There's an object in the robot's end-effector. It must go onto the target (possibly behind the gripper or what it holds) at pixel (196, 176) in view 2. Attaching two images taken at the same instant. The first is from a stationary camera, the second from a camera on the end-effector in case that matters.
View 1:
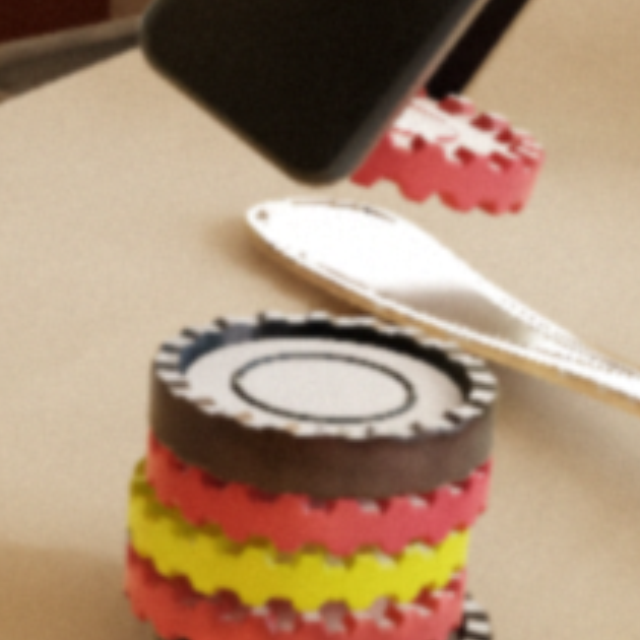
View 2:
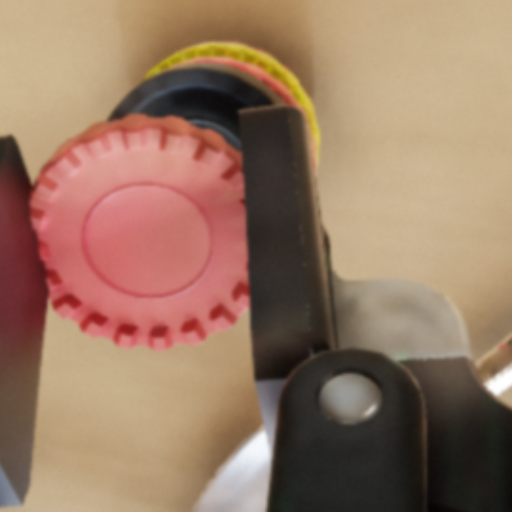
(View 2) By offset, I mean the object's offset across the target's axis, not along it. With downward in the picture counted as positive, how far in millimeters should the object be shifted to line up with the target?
-1.5 mm
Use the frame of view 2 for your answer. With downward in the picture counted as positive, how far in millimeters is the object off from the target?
+1.5 mm
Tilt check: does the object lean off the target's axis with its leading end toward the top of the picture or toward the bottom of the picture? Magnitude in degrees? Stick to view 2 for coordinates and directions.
Up, 11°
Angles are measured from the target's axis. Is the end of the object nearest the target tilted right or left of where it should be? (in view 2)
left
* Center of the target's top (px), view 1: x=325, y=370
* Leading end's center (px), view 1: x=356, y=149
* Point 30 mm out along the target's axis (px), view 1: x=352, y=53
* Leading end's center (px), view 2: x=150, y=227
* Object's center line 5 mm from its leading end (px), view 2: x=147, y=246
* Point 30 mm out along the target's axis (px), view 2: x=141, y=236
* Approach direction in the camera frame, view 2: [0.24, -0.32, 0.91]
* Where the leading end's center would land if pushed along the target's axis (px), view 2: x=188, y=185
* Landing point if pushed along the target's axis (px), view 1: x=336, y=377
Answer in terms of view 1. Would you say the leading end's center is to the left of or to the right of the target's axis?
Right
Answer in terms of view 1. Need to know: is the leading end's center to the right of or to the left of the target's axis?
Right
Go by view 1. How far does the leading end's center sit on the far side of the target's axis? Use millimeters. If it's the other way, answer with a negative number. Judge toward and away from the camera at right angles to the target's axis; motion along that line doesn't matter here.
-1.5
